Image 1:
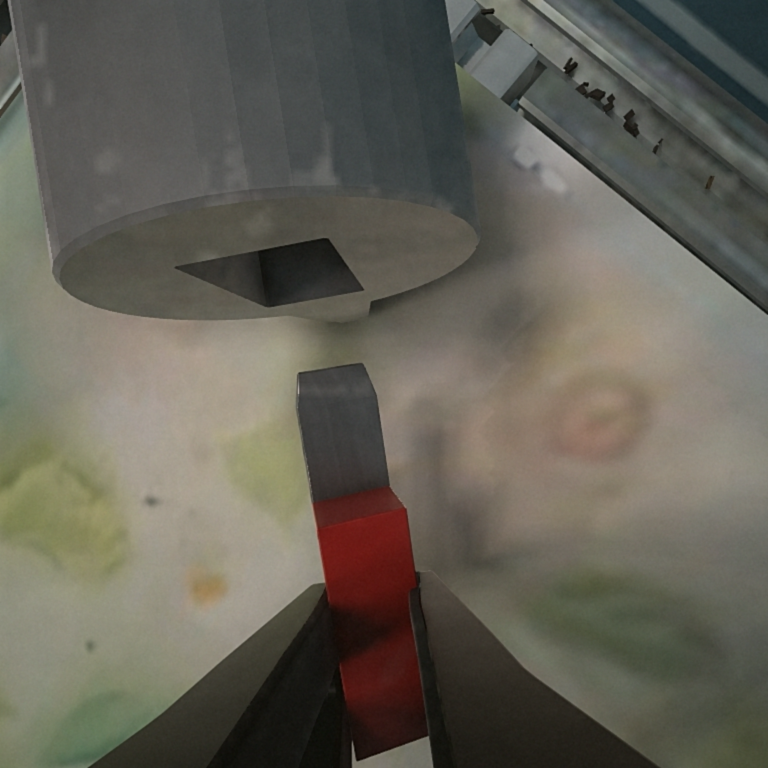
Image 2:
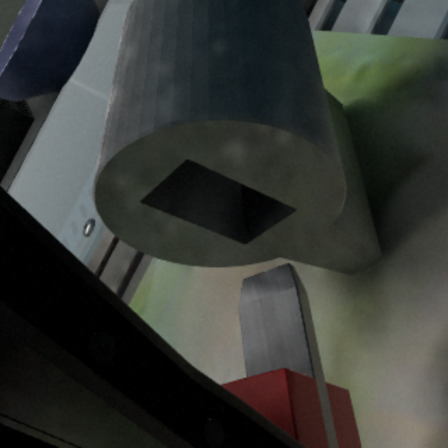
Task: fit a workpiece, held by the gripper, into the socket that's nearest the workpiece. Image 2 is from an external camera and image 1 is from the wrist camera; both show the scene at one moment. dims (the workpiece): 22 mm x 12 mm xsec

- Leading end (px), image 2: x=267, y=271
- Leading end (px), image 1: x=330, y=367
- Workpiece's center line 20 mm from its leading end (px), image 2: x=287, y=394
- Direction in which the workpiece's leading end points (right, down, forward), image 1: [-0.14, -0.98, -0.13]

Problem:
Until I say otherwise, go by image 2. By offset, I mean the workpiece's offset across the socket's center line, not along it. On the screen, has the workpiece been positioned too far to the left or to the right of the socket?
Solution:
It has been positioned too far to the right.

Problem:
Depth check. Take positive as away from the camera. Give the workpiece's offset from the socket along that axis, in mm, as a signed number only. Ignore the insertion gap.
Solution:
+5.5

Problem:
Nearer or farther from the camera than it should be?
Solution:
farther
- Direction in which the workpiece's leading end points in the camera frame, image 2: [-0.08, -0.77, 0.64]
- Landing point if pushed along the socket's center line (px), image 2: x=263, y=220
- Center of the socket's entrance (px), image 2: x=219, y=205
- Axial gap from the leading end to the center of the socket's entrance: 11.0 mm

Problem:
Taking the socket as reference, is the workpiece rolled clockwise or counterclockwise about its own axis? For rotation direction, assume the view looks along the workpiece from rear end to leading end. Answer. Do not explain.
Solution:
Clockwise

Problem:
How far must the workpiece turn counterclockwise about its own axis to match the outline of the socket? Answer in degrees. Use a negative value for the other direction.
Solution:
18

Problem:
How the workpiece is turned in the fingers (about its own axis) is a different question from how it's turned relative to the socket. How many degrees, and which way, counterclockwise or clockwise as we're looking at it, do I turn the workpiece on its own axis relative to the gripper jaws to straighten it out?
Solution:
13 degrees counterclockwise

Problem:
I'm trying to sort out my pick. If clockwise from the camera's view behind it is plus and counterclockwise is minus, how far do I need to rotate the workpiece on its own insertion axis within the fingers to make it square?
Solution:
-13°
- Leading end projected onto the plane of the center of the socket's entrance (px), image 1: x=318, y=294
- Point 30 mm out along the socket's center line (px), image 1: x=327, y=517

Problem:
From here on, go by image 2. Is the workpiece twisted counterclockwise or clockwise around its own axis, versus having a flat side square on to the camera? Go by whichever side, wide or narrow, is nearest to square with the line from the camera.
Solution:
Counterclockwise
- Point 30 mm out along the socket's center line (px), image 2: x=222, y=373
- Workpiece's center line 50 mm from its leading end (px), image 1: x=378, y=670

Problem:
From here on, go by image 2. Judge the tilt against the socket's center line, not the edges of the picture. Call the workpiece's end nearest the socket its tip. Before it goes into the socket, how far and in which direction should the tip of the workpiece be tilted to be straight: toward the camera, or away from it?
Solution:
6° away from the camera

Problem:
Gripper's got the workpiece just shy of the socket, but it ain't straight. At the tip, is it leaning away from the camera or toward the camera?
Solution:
Toward
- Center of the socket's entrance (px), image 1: x=290, y=281

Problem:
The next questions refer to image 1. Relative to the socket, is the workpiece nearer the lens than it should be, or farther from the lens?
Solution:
Farther

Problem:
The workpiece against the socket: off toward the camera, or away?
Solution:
away
